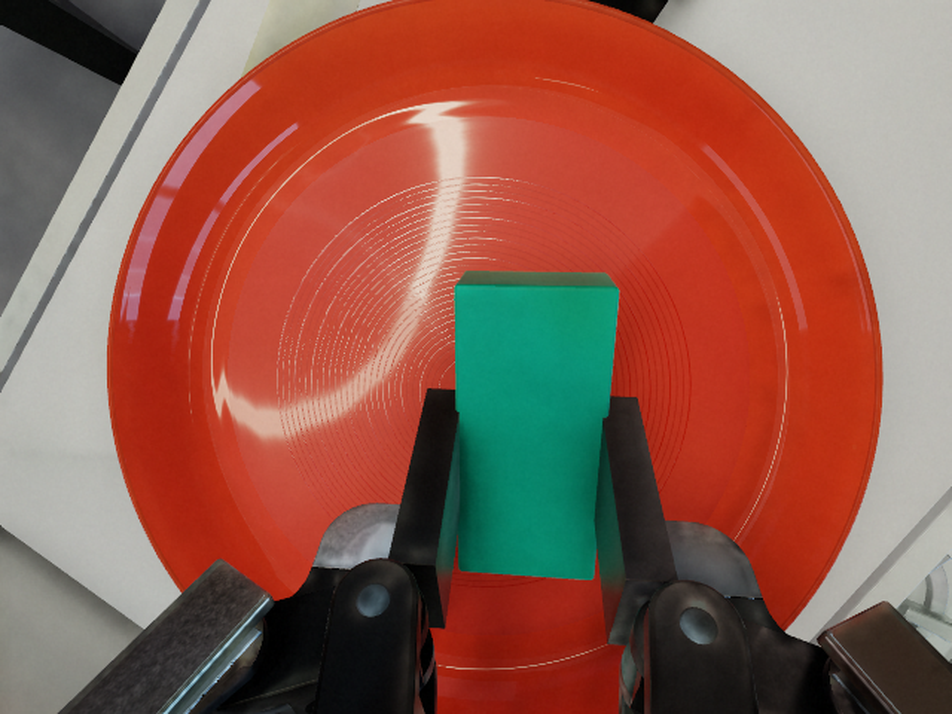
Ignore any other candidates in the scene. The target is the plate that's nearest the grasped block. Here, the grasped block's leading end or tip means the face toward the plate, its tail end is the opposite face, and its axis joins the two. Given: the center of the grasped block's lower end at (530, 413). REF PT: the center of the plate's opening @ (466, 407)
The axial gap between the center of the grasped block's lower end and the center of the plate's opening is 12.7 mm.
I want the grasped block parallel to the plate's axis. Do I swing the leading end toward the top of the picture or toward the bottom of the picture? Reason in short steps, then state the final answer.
Leading end at (530, 413)
10 mm back along its center line: (530, 435)
If it were straight, that would be at (530, 424)
The difference has a component of 11.0 px toward the bottom of the picture
At about 5.03 px/mm, that's 11.0 / 5.03 = 2.2 mm
Its tail end leans asin(2.2 / 10) = 13° that way, so its leading end points toward the top of the picture
Answer: Down
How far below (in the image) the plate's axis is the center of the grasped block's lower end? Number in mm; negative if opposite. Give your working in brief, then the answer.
Leading end at (530, 413), plate at (466, 407)
Gap along the axis ≈ 12.7 mm
Pushed straight in, it lands at (529, 401)
Its miss has a component of 7.0 px toward the top of the picture
Scale that way ≈ 4.14 px/mm
Offset = 7.0 / 4.14 = 1.7 mm
Answer: -1.7
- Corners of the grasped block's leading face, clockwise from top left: (463, 269), (608, 271), (587, 536), (465, 529)
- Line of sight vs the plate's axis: 13°
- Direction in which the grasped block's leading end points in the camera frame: [0.10, -0.33, 0.94]
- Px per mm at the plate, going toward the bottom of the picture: 4.1
